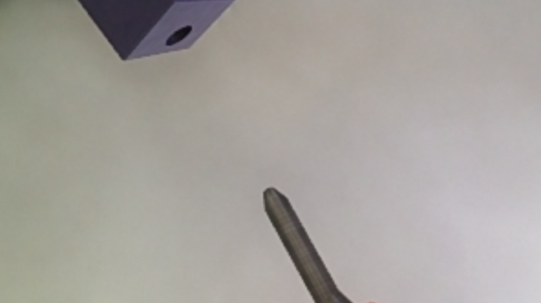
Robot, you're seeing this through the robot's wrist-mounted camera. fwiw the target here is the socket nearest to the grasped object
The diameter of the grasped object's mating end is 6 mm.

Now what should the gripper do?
Tilt the grasped object's tail end 7 degrees to the right and 17 degrees further from the camera, pivoting on its leading end. Move the grasped object 0.4 cm to the right and 0.1 cm nearer to the camera. Then slide it straight in.

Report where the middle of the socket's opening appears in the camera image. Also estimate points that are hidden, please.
(178, 35)

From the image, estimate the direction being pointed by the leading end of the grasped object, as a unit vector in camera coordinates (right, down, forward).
[-0.49, -0.84, 0.23]

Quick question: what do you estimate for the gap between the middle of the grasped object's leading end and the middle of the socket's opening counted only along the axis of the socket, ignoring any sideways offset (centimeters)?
4.0 cm

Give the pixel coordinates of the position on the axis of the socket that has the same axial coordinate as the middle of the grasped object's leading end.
(282, 178)

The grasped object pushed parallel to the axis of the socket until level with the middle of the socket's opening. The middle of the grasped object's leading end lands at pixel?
(164, 47)

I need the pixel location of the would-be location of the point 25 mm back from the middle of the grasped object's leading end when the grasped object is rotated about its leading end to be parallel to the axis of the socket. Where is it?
(330, 275)
